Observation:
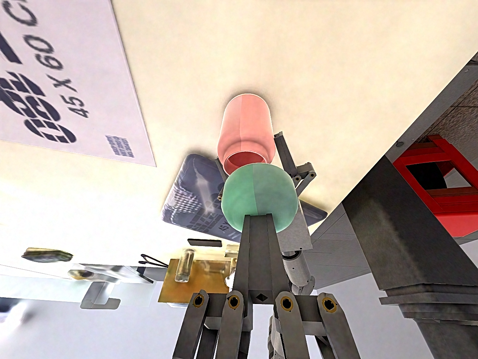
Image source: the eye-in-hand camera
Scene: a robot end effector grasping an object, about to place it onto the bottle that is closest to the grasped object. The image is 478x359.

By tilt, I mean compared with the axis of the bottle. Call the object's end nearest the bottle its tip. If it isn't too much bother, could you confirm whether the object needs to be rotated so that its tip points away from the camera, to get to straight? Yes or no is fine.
No
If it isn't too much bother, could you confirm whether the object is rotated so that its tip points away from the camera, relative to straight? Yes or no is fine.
Yes
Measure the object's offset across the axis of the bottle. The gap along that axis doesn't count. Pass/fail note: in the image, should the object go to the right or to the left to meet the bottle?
To the left
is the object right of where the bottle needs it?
yes
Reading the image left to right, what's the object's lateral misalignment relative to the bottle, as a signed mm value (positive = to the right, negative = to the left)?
+14 mm
